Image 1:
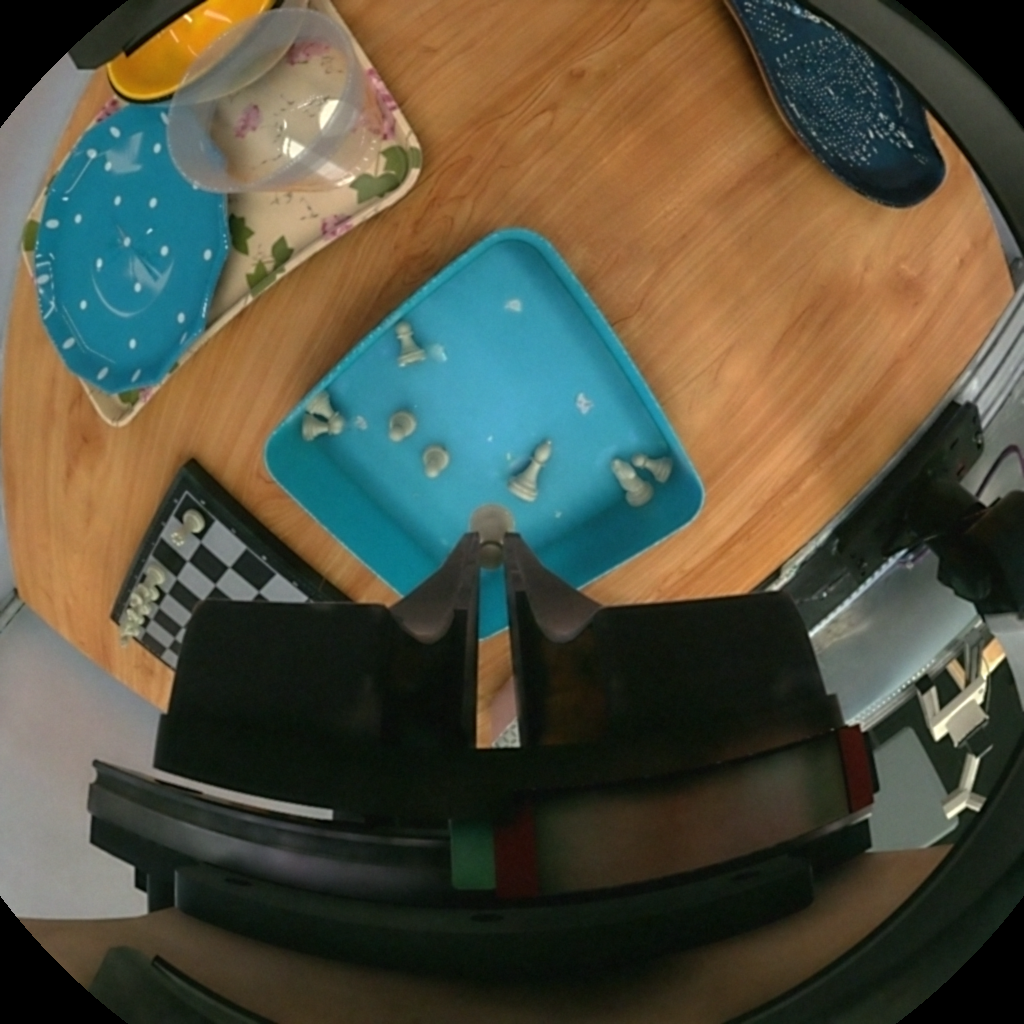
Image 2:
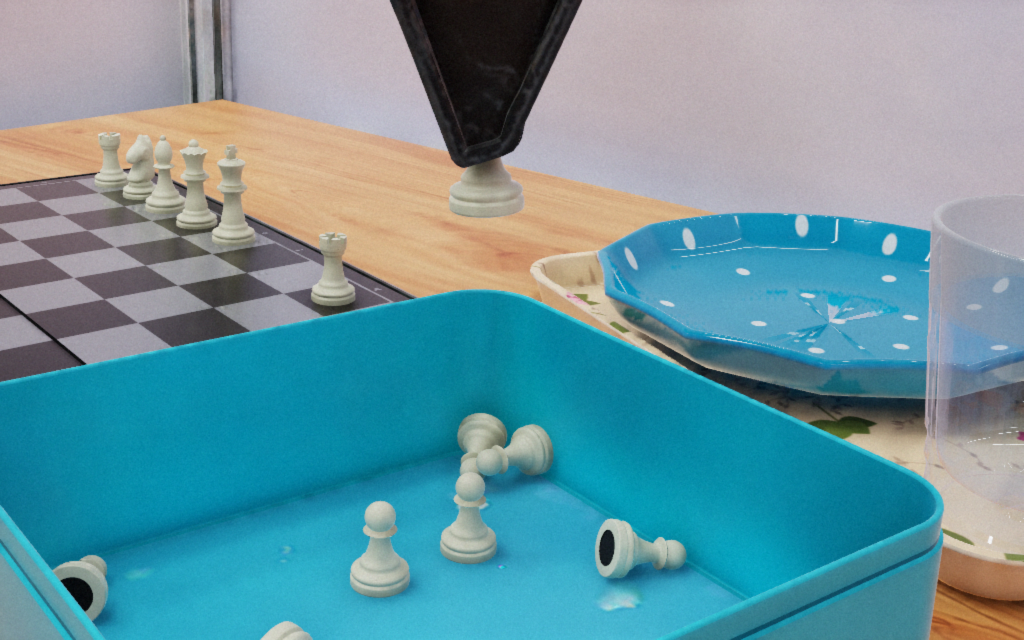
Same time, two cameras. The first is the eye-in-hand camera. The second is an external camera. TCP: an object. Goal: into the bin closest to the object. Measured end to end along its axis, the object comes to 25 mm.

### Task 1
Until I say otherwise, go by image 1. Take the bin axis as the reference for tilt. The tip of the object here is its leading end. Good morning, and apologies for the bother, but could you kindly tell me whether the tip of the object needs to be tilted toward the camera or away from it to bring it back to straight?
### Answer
Away

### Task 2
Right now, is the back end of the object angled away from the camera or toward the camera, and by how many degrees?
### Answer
Away from the camera, 3 degrees

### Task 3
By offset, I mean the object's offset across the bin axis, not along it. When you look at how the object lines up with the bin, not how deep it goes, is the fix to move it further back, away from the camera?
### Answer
Yes

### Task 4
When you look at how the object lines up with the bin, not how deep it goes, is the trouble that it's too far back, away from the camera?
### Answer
No
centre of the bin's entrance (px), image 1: (486, 480)
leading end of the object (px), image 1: (492, 521)
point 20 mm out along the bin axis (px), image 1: (485, 500)
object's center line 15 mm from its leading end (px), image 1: (491, 547)
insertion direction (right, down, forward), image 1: [-0.02, -0.52, 0.85]
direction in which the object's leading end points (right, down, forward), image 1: [-0.01, -0.57, 0.82]
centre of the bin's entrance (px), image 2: (419, 448)
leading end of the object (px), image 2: (486, 208)
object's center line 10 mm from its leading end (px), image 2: (485, 163)
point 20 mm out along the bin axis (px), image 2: (420, 369)
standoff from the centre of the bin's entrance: 59.8 mm
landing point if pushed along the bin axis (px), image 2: (478, 458)
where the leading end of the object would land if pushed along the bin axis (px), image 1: (494, 454)

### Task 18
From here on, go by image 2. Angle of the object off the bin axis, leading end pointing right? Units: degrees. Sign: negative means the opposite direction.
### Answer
3

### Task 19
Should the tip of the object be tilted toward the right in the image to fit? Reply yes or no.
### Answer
no
